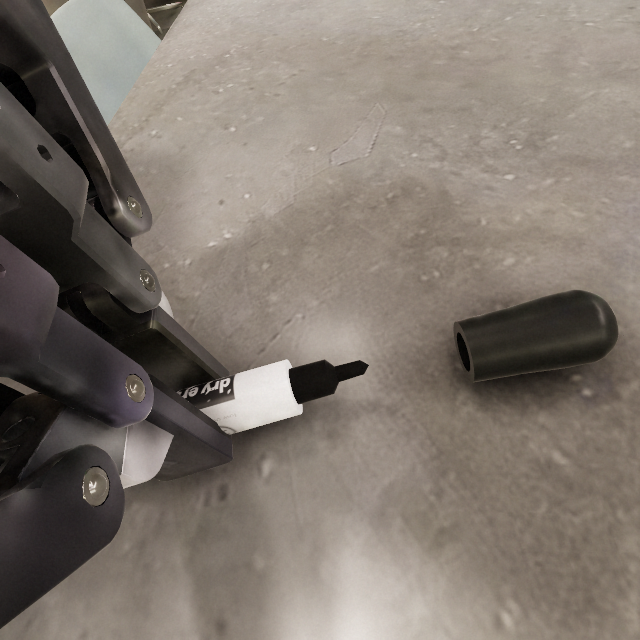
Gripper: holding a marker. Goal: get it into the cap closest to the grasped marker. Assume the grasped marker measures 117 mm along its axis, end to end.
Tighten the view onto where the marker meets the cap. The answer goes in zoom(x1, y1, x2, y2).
zoom(220, 240, 490, 510)
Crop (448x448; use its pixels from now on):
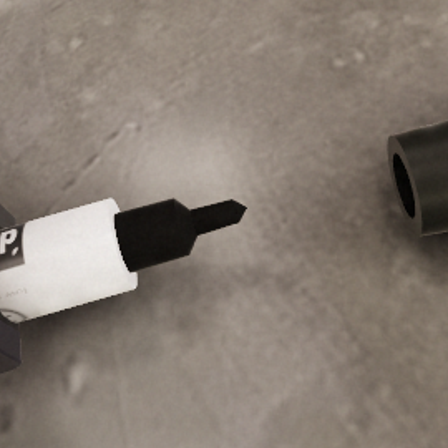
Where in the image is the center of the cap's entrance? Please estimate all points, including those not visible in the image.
(403, 185)
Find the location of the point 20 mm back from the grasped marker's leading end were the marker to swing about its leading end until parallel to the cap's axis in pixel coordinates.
(128, 233)
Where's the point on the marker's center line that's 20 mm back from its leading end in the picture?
(128, 241)
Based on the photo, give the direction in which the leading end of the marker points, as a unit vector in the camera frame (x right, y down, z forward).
[0.96, -0.28, -0.06]
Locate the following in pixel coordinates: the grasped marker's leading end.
(247, 207)
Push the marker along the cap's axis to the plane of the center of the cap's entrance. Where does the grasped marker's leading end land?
(402, 173)
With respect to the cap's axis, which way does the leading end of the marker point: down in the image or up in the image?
up
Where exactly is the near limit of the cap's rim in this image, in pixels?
(411, 184)
